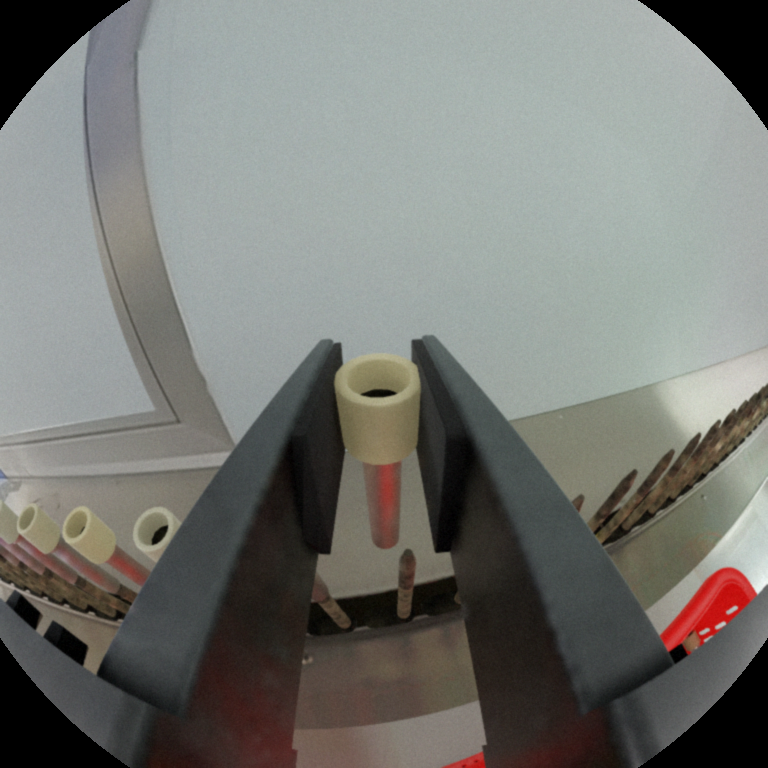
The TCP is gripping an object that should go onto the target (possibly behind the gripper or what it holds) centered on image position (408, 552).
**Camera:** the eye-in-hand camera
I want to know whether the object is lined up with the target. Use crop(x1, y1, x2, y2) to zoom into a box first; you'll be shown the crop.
crop(330, 500, 430, 600)
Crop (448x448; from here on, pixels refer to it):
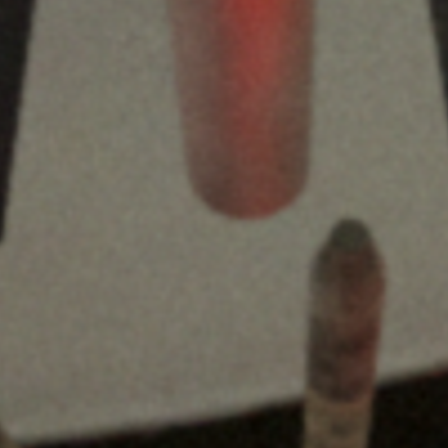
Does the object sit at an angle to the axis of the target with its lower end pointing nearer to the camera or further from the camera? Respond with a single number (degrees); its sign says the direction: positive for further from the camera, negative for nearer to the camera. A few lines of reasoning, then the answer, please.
If it were straight, the object would be seen about 25° from end-on
It's seen about 25° from end-on
Its back end leans 25 - 25 = 0°
=> 0
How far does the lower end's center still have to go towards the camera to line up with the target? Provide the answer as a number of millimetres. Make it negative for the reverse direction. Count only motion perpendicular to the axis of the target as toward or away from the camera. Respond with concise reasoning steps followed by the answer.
Lower end at (248, 165), target at (349, 235)
Gap along the axis ≈ 12.9 mm
Pushed straight on, it lands at (252, 215)
Its miss has a component of 21.4 px further from the camera
Scale that way ≈ 8.42 px/mm
Offset = 21.4 / 8.42 = 2.5 mm
=> +2.5
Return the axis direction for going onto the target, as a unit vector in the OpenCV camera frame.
[0.04, 0.80, 0.60]
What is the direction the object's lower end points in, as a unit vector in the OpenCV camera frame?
[0.02, 0.80, 0.60]
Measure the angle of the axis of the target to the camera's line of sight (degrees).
22°
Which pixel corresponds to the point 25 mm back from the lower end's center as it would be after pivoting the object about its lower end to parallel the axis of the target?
(237, 40)
